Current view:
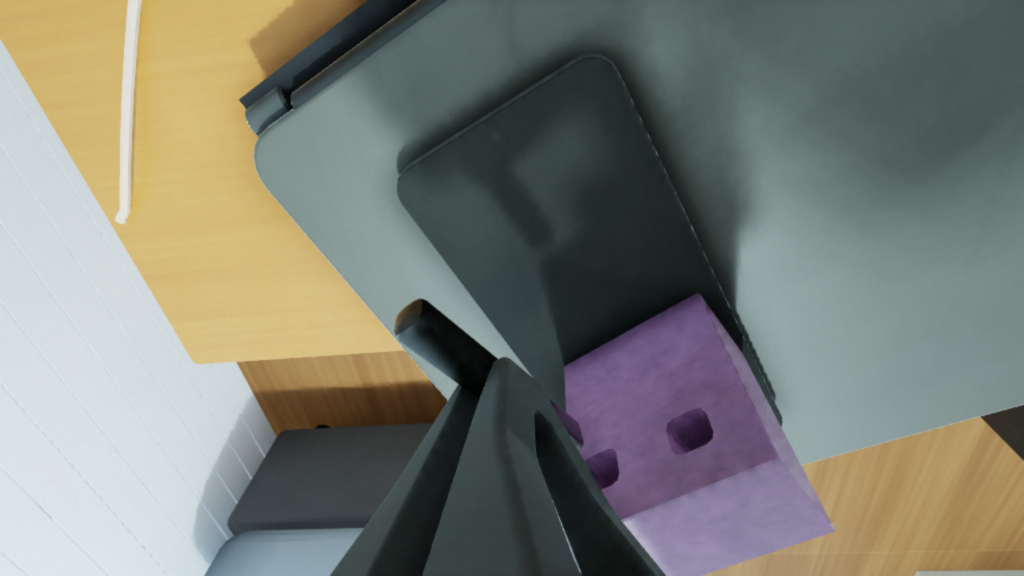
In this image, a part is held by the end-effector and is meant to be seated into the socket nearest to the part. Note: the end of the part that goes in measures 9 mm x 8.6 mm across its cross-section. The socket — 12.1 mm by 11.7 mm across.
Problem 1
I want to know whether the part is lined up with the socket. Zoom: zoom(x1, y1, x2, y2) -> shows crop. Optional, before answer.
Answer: zoom(520, 420, 630, 530)
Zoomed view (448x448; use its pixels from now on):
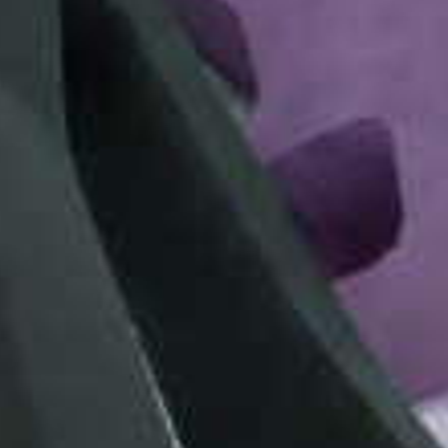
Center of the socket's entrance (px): (325, 206)
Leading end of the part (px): (204, 82)
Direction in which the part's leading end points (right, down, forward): [0.61, 0.58, 0.53]
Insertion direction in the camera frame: [0.63, 0.68, 0.37]
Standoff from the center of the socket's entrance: 14.3 mm
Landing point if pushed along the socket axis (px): (325, 200)
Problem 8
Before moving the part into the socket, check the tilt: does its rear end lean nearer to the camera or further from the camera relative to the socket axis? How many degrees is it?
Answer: 10° nearer
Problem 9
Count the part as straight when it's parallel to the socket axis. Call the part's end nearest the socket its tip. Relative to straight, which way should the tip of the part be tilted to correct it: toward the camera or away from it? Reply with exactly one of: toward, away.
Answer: toward
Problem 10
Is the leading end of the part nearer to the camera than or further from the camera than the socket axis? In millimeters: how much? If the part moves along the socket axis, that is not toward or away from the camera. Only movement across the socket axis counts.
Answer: 0.4 mm further
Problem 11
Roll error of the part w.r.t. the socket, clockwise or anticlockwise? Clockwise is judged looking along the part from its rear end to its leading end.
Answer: Anticlockwise
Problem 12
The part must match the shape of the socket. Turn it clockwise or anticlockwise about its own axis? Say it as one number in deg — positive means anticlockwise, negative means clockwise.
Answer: -4
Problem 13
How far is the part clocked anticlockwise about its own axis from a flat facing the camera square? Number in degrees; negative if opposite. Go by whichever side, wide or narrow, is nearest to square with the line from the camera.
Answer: -32
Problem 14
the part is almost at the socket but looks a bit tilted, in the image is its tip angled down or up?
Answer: its tip is angled up.
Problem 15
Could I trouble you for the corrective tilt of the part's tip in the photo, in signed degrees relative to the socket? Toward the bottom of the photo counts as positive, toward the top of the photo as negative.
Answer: +5°
